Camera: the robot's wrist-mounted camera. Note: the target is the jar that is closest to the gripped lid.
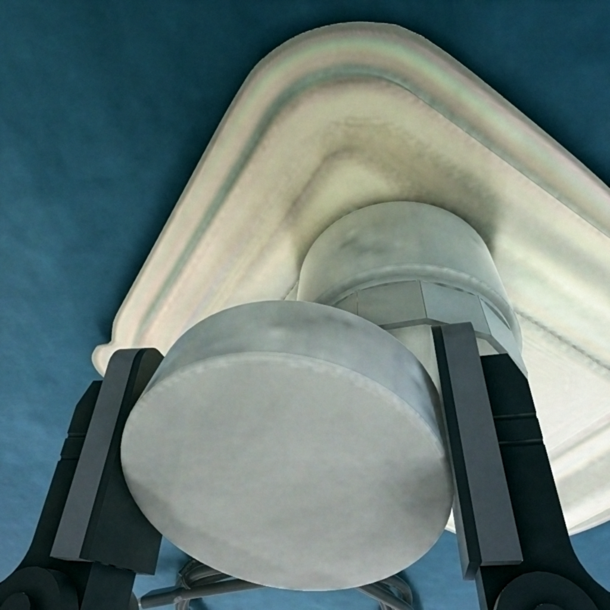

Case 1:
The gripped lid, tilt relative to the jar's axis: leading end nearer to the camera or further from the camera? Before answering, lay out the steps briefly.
Leading end at (295, 423)
10 mm back along its center line: (287, 464)
If it were straight, that would be at (291, 469)
The difference has a component of 4.3 px nearer to the camera
At about 3.64 px/mm, that's 4.3 / 3.64 = 1.2 mm
Its tail end leans asin(1.2 / 10) = 7° that way, so its leading end points further from the camera
Answer: further

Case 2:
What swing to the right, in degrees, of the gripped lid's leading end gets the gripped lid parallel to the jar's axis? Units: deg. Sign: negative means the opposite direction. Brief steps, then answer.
Leading end at (295, 423)
10 mm back along its center line: (287, 464)
If it were straight, that would be at (291, 469)
The difference has a component of 3.8 px to the left
At about 5.82 px/mm, that's 3.8 / 5.82 = 0.7 mm
Its tail end leans asin(0.7 / 10) = 4° that way, so its leading end points to the right
Answer: -4

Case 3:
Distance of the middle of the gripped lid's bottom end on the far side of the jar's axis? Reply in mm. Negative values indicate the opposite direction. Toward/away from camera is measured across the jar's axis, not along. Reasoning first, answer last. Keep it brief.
Leading end at (295, 423), jar at (409, 409)
Gap along the axis ≈ 9.4 mm
Pushed straight on, it lands at (299, 386)
Its miss has a component of 23.4 px nearer to the camera
Scale that way ≈ 3.41 px/mm
Offset = 23.4 / 3.41 = 6.9 mm
Answer: -6.9

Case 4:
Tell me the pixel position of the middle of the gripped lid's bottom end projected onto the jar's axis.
(414, 447)
